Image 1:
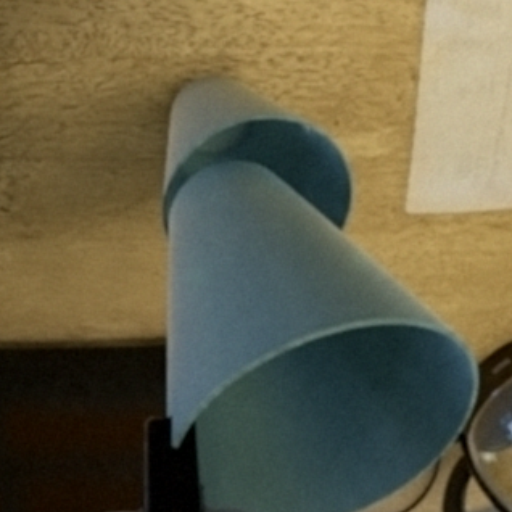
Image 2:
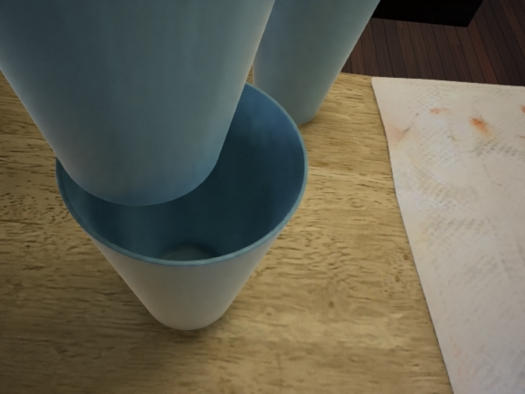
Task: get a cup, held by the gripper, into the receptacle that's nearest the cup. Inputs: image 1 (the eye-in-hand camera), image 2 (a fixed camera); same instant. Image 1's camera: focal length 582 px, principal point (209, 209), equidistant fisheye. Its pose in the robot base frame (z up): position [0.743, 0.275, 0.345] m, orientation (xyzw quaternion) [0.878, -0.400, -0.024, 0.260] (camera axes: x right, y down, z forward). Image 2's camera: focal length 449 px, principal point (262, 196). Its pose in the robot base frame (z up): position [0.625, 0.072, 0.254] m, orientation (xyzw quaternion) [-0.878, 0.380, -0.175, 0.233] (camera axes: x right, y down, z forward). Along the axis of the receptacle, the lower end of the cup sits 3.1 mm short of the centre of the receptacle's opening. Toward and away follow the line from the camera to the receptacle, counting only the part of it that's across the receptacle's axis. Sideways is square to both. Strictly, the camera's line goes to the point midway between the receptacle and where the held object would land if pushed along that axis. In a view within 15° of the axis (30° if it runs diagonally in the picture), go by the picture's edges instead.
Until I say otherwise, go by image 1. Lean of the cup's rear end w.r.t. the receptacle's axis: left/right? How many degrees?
right, 1 degree
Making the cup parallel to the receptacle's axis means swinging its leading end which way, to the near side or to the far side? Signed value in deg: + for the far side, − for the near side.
1
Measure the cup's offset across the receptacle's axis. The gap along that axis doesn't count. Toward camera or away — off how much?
6.0 mm toward the camera.
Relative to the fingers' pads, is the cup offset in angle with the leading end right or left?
left
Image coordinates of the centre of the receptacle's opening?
(261, 209)
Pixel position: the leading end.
(229, 215)
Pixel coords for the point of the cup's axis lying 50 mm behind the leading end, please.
(259, 281)
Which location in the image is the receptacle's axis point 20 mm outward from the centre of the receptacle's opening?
(273, 232)
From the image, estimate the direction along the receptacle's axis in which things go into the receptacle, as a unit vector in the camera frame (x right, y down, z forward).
[-0.17, -0.48, 0.86]
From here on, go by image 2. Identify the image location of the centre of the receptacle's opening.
(187, 151)
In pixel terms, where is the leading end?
(142, 143)
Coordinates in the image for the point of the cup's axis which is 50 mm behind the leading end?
(129, 17)
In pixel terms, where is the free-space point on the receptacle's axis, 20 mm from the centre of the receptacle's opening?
(186, 112)
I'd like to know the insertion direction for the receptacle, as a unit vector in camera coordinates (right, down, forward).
[-0.13, 0.54, 0.83]
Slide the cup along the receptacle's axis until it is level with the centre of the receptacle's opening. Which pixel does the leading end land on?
(143, 149)
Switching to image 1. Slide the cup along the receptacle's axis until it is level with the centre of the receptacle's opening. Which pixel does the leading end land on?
(228, 211)
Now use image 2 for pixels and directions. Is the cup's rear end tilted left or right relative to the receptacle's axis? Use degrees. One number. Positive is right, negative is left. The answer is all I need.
1
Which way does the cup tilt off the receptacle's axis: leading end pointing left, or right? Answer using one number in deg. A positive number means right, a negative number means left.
-1
